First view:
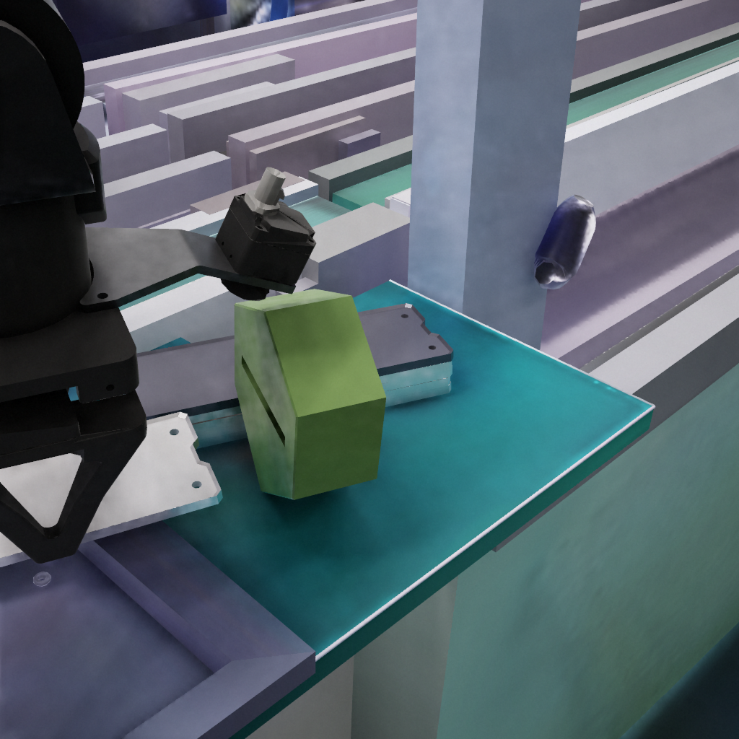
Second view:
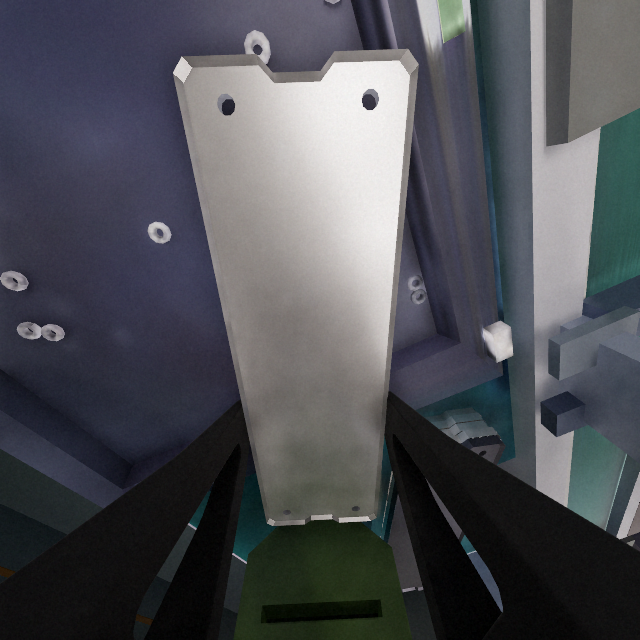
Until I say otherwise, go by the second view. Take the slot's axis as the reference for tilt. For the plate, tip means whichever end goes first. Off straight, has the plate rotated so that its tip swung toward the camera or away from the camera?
Toward the camera
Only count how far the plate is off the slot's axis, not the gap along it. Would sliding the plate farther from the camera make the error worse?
Yes
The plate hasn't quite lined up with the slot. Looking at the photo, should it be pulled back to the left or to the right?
It should be pulled back to the left.
